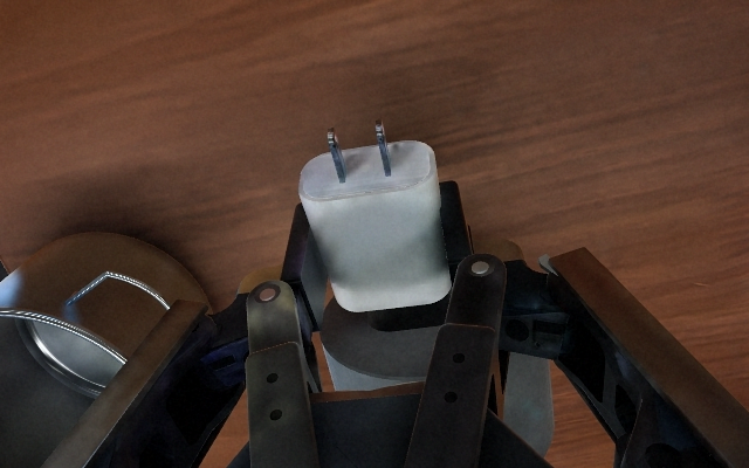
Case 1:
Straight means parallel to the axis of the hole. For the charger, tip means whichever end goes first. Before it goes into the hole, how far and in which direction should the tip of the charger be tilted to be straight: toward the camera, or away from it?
17° toward the camera

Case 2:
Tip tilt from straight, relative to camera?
17° away from the camera.

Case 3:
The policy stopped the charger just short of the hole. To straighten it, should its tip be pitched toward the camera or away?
Its tip should be pitched toward the camera.

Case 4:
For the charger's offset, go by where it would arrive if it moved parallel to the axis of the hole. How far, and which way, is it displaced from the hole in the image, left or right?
10 mm left

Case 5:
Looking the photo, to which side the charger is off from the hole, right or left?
Left
